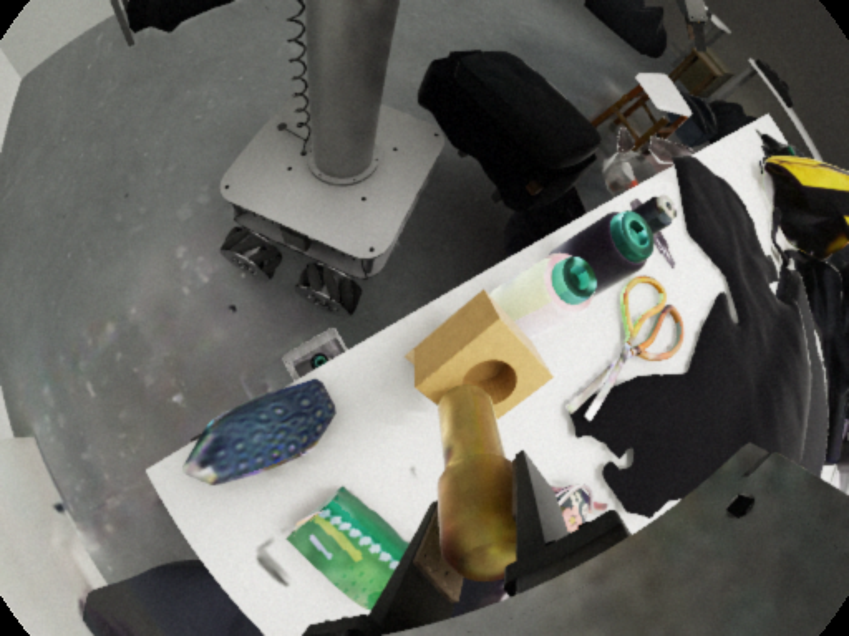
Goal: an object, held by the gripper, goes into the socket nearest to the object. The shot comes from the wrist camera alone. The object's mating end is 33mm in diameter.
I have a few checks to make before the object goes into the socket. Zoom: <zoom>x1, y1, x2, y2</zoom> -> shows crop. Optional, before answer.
<zoom>310, 296, 650, 636</zoom>
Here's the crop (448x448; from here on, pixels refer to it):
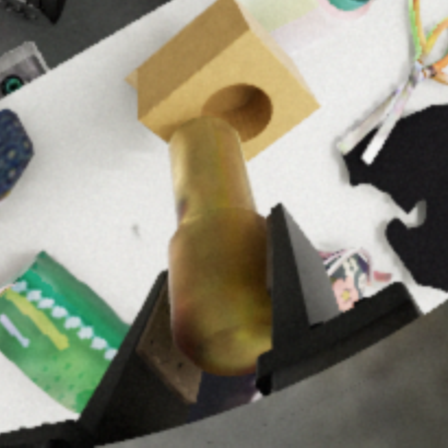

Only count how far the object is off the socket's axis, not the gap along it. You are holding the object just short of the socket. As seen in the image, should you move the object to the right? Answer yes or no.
Yes

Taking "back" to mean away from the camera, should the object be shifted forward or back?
forward

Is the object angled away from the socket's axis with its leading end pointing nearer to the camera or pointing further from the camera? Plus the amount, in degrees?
further, 11°

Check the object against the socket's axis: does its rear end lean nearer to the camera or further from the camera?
nearer

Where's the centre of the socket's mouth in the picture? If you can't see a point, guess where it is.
(236, 115)

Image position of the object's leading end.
(204, 146)

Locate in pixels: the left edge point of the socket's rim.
(200, 125)

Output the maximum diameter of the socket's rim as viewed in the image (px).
74 px

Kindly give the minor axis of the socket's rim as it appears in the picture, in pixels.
58 px

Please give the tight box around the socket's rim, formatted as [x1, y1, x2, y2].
[199, 83, 272, 144]

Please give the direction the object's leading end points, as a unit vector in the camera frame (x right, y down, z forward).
[0.02, -0.25, 0.97]

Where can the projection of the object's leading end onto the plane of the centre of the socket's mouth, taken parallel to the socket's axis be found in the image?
(202, 138)
